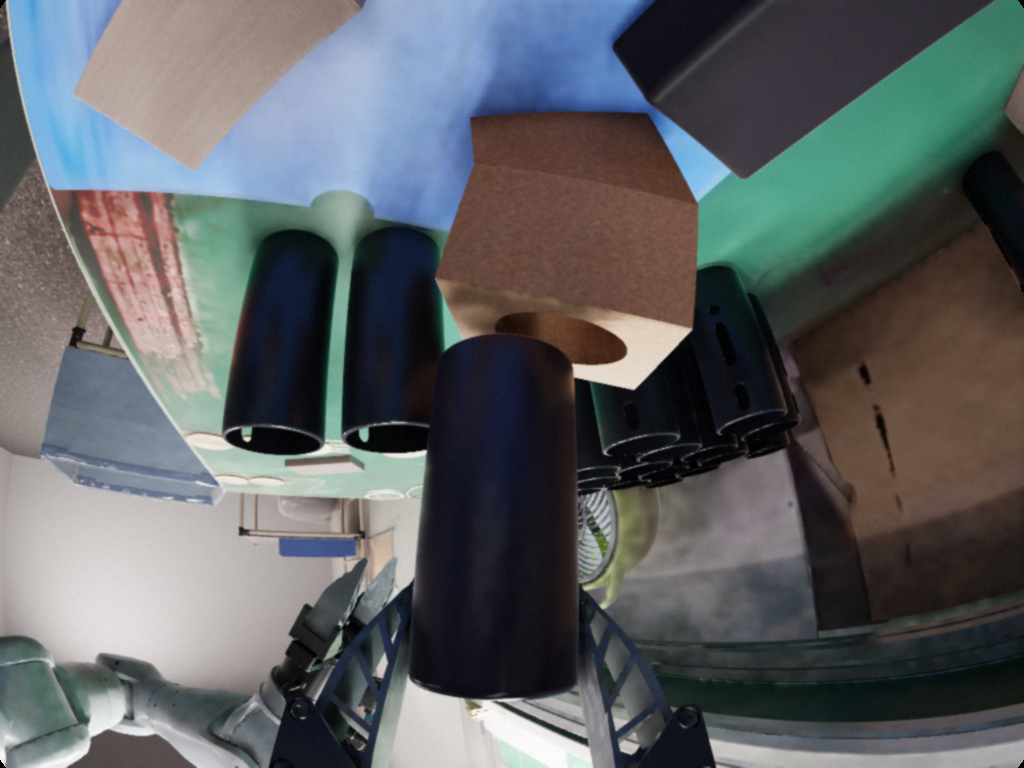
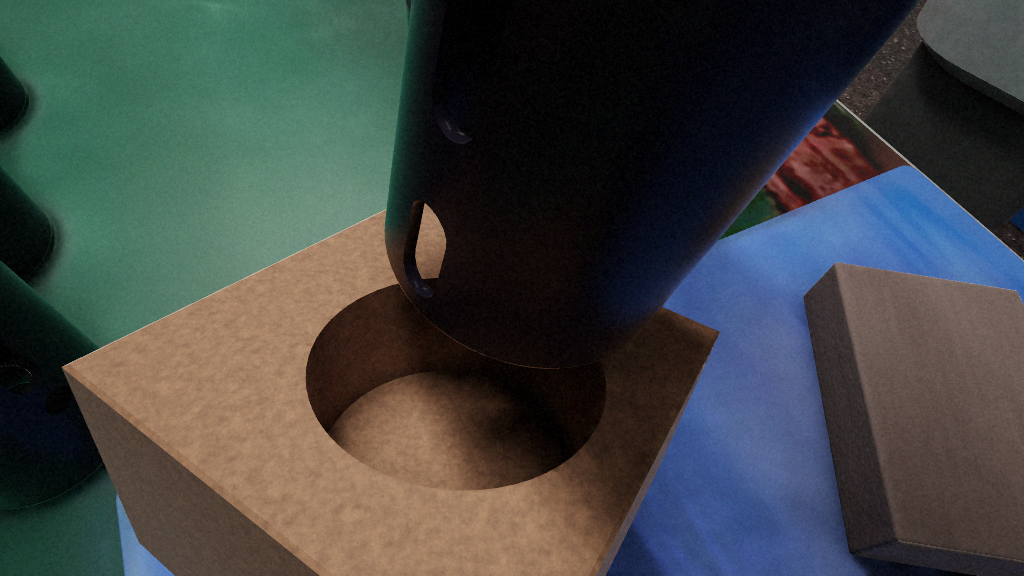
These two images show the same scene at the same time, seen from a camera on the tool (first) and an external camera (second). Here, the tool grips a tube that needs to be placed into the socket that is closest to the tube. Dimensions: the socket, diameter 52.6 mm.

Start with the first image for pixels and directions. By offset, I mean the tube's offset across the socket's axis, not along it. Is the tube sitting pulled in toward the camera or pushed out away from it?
Pushed out away from the camera, 1.1 mm.
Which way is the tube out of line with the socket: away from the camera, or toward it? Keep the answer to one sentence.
It is out of line away from the camera.
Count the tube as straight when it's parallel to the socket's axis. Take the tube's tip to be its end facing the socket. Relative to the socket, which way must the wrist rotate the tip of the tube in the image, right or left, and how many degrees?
Right, 10.1 degrees
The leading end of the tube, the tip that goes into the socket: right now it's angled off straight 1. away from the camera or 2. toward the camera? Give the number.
1
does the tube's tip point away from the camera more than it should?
yes
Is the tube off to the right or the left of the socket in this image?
The left
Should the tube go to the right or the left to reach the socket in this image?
The right
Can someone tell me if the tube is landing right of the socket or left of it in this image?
It's landing left of it.
